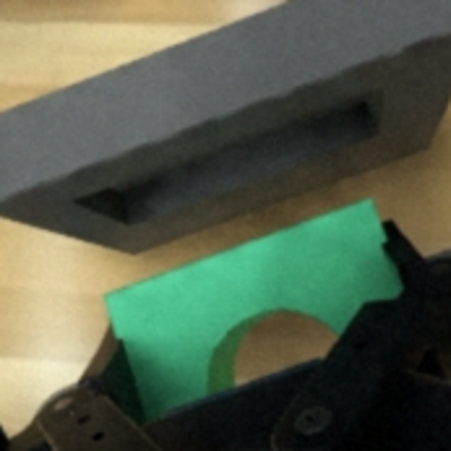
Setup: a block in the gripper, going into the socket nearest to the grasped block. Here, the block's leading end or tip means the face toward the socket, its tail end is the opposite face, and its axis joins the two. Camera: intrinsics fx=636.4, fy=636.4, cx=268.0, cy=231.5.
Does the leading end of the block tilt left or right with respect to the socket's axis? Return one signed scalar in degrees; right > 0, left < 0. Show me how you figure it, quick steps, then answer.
Leading end at (245, 252)
30 mm back along its center line: (281, 355)
If it were straight, that would be at (280, 355)
The difference has a component of 0.7 px right
At about 3.66 px/mm, that's 0.7 / 3.66 = 0.2 mm
Its tail end leans asin(0.2 / 30) = 0° that way
=> 0
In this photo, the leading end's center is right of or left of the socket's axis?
Left
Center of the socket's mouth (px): (239, 165)
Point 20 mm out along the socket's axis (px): (264, 236)
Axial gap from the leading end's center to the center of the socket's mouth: 20.3 mm
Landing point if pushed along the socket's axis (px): (223, 185)
